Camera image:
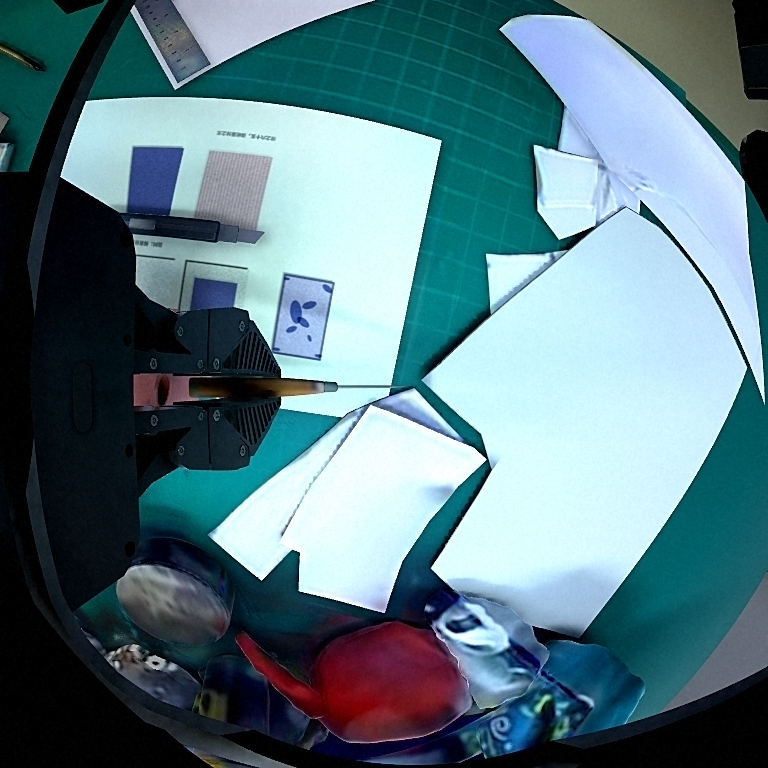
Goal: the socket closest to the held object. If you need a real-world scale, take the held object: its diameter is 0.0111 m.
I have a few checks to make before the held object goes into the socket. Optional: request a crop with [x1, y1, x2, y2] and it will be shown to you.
[120, 300, 270, 450]
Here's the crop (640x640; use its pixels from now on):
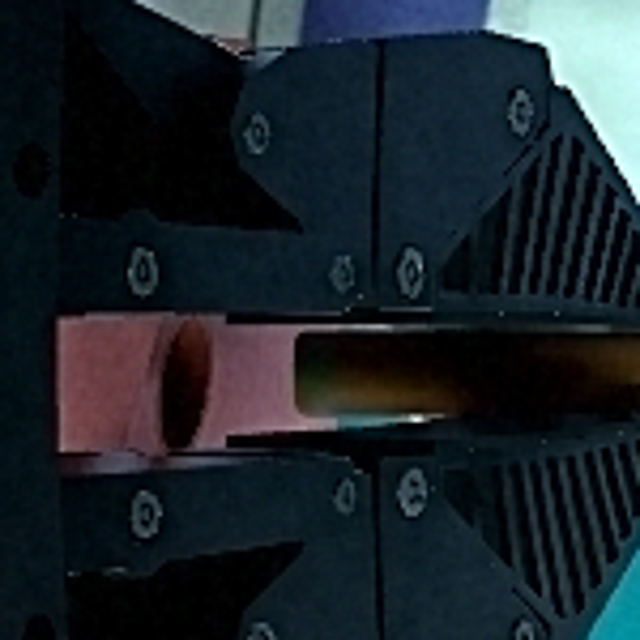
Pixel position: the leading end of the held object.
(294, 374)
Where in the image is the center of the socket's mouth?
(185, 385)
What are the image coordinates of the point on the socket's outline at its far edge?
(207, 388)
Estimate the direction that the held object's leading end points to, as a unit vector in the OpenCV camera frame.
[-0.90, 0.00, -0.43]
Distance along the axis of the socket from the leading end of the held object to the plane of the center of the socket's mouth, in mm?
9.4 mm
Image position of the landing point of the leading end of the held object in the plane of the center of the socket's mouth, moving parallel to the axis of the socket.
(226, 364)
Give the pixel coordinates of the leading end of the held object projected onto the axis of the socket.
(257, 396)
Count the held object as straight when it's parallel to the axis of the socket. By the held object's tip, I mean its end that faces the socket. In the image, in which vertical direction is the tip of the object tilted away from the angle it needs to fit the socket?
Down
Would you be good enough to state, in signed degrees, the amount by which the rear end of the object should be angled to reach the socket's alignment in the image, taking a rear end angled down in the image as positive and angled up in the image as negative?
+8°
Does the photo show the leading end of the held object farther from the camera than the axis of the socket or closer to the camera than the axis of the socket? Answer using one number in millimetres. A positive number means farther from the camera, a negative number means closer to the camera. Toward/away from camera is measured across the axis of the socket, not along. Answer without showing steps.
15.0
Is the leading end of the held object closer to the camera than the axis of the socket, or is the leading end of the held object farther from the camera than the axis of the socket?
farther
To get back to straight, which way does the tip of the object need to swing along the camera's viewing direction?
Away from the camera
